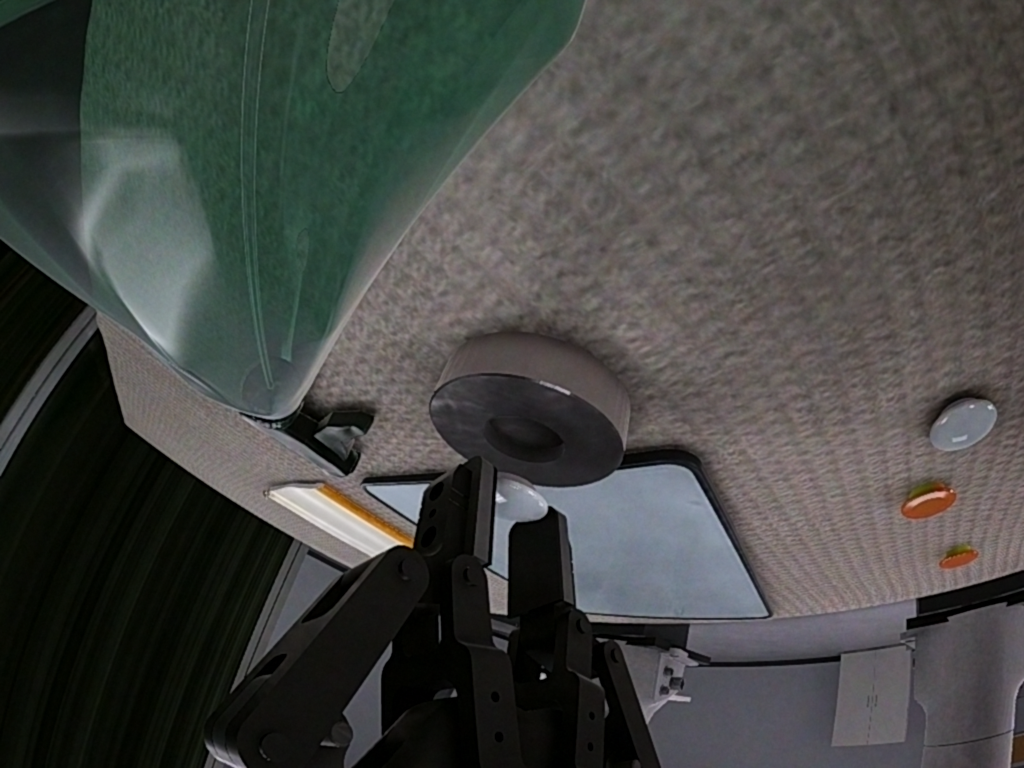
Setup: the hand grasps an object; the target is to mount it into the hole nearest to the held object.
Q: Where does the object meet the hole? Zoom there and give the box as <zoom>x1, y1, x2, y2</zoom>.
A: <zoom>430, 390, 590, 550</zoom>
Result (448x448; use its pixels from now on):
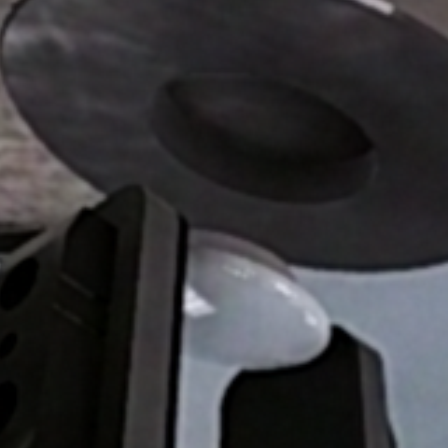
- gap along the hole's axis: 17.1 mm
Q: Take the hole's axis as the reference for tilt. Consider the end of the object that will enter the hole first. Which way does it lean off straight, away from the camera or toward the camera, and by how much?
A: Away from the camera, 2°
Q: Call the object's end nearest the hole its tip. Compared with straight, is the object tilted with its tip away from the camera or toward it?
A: It's tilted with its tip away from the camera.
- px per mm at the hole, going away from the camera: 3.9
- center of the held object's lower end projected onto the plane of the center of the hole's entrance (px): (256, 153)
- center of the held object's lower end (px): (221, 269)
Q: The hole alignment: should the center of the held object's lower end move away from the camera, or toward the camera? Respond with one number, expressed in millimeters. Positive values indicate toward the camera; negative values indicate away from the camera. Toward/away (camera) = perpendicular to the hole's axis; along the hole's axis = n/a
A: 3.2
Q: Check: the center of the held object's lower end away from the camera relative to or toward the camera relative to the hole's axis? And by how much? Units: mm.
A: 3.2 mm away
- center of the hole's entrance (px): (260, 142)
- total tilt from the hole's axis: 2°
